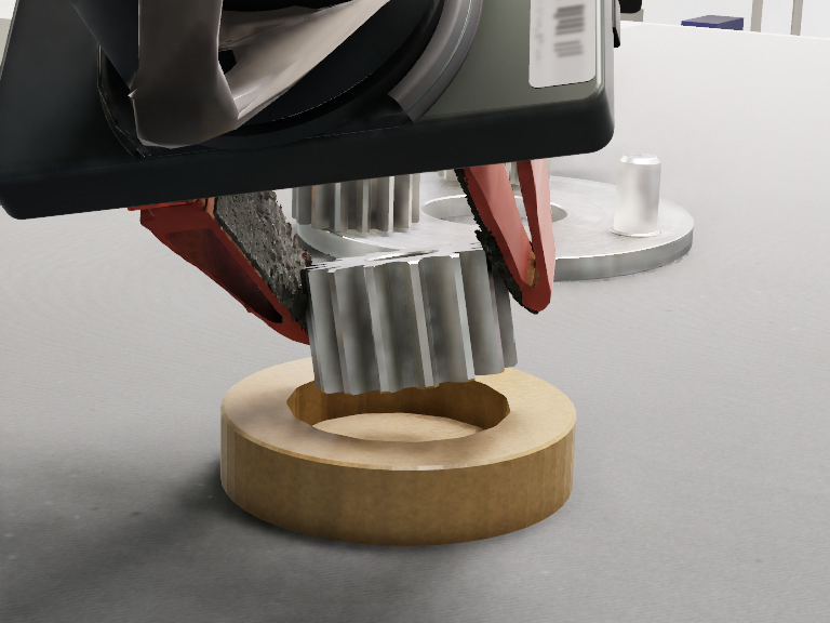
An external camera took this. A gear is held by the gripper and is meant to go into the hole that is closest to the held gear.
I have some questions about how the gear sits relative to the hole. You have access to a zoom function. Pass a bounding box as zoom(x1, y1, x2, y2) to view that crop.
zoom(200, 170, 610, 580)
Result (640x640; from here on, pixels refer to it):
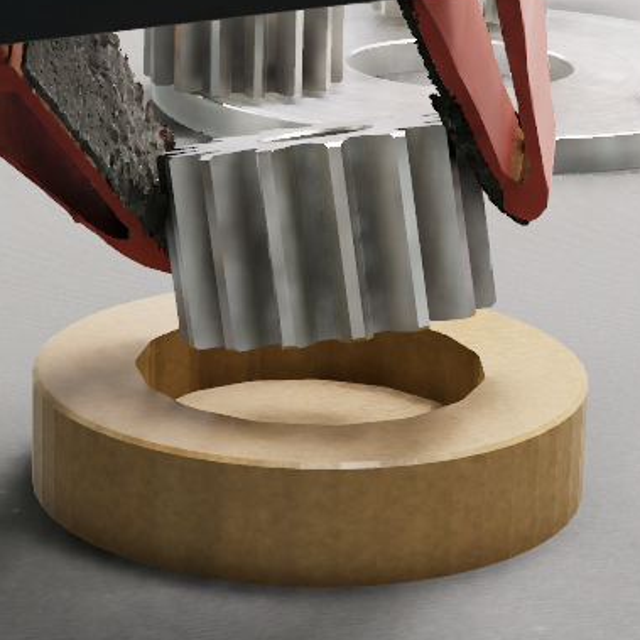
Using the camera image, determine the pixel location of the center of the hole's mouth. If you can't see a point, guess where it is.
(310, 364)
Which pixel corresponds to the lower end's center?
(339, 321)
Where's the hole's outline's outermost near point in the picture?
(308, 425)
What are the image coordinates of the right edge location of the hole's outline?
(485, 368)
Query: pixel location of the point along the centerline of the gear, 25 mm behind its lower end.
(315, 135)
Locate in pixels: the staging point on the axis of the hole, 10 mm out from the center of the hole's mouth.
(312, 294)
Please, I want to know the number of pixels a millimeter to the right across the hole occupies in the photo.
7.3
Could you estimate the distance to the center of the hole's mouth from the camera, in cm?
36.3 cm
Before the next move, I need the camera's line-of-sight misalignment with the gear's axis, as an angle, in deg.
82°
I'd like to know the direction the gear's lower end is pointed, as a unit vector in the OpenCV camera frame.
[0.13, 0.99, 0.10]
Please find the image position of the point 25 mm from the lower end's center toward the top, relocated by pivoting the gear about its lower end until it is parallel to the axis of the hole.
(344, 139)
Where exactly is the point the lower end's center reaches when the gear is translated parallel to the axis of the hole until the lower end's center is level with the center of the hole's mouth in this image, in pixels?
(337, 384)
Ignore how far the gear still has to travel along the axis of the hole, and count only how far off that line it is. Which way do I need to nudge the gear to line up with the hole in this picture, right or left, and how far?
Left, 3.7 mm
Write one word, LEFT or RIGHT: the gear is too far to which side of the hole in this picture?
RIGHT
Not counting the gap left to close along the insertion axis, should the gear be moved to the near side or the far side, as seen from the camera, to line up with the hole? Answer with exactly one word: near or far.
far
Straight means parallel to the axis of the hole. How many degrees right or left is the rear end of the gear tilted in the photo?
9° left.
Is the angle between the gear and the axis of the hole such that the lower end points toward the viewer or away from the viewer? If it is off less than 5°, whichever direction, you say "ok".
Toward
